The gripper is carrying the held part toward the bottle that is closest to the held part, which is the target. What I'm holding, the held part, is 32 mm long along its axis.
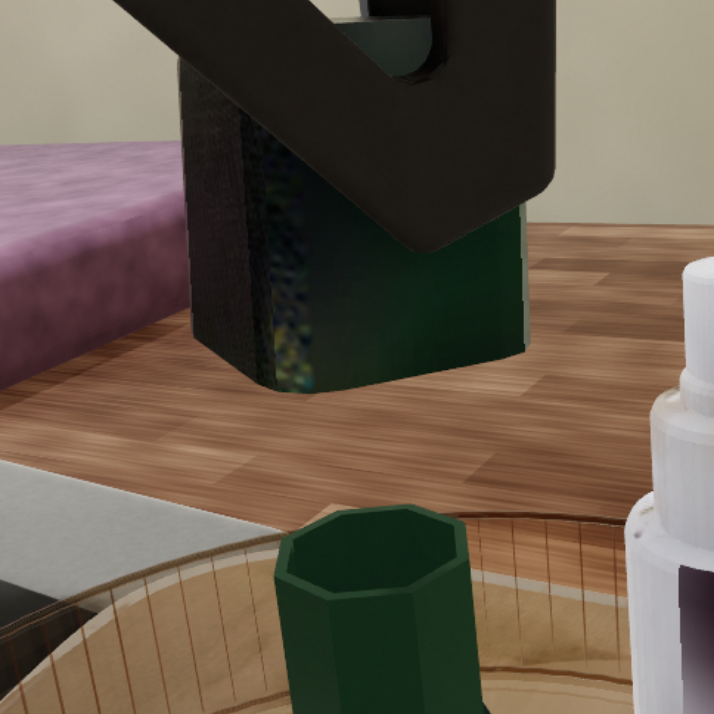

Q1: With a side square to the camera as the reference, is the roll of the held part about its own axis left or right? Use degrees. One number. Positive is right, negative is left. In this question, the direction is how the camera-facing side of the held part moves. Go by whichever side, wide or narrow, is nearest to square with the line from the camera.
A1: 25
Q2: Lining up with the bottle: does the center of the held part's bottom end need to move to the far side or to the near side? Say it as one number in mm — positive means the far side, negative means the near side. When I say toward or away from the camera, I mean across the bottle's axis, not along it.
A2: 8.0
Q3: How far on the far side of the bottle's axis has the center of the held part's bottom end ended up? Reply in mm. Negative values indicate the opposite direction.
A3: -8.0
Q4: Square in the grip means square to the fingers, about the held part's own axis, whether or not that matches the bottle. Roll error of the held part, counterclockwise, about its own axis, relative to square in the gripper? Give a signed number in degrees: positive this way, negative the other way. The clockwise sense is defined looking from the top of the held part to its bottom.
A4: 16
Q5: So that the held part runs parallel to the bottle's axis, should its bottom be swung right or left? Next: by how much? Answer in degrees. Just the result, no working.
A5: right, 4°
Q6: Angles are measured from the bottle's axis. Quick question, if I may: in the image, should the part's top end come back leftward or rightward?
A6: It should come back 4° leftward.
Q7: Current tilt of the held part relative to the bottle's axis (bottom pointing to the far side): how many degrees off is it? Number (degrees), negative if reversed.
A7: -1
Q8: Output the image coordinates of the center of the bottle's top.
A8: (372, 548)
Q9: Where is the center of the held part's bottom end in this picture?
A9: (354, 336)
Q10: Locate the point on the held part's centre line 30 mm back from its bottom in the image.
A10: (342, 41)
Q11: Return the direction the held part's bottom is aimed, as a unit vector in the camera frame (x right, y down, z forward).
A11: [0.03, 0.97, 0.25]
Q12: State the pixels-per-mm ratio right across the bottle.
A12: 8.6
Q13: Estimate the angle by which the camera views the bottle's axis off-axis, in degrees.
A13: 63°
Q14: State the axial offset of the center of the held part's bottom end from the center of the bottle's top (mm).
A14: 28.2 mm
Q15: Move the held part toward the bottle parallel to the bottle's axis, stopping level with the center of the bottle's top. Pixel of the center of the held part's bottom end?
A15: (382, 580)
